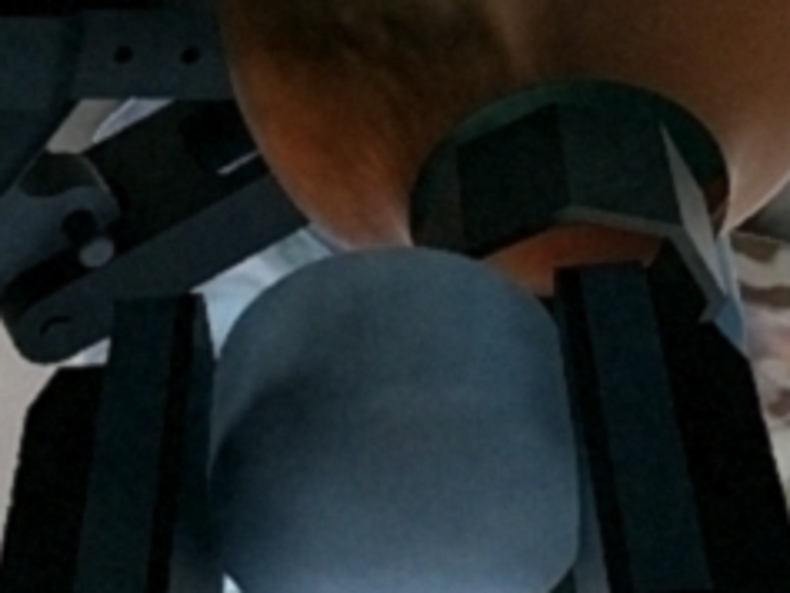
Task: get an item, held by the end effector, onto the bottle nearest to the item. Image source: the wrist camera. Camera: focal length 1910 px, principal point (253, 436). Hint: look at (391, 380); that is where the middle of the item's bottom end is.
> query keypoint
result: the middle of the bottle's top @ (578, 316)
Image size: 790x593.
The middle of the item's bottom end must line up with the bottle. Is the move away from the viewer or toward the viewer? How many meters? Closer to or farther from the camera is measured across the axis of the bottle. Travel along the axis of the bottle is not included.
toward, 0.001 m
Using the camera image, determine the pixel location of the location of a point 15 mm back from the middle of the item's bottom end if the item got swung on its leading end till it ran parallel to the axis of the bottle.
(399, 516)
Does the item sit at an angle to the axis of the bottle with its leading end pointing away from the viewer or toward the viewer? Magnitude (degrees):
away, 3.3°
